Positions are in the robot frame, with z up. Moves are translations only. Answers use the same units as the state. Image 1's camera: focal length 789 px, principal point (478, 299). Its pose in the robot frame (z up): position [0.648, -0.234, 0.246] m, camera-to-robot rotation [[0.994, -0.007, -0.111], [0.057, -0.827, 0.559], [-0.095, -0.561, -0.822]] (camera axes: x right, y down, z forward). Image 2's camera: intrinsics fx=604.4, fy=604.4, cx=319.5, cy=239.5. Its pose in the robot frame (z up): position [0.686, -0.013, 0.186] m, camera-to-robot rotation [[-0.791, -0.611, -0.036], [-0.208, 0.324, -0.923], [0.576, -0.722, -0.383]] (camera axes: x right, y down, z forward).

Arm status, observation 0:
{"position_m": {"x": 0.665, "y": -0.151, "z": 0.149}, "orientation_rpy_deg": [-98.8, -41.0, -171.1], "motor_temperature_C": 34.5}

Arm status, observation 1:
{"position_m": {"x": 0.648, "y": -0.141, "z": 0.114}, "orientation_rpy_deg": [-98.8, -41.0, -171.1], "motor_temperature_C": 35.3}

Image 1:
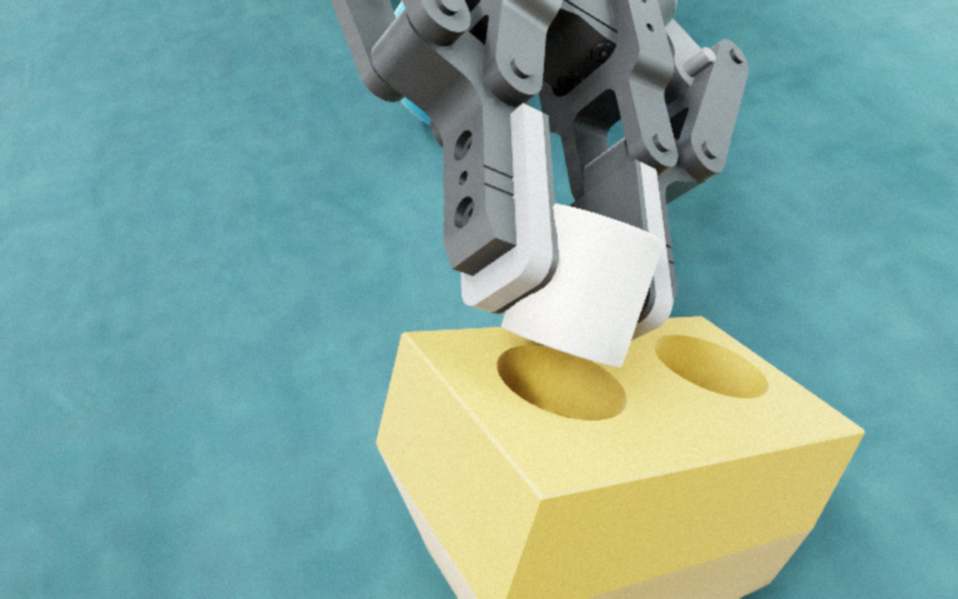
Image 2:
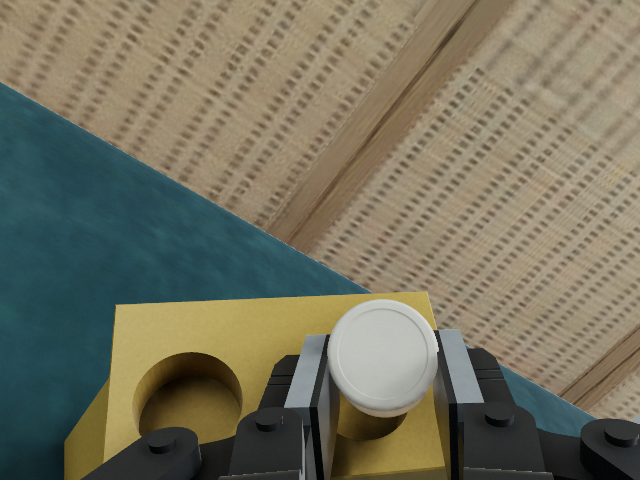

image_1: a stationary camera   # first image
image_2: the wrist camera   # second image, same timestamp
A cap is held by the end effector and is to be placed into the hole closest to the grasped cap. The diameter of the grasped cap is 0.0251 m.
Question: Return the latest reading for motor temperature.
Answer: 35.3 C
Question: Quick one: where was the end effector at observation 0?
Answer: {"x": 0.665, "y": -0.151, "z": 0.149}
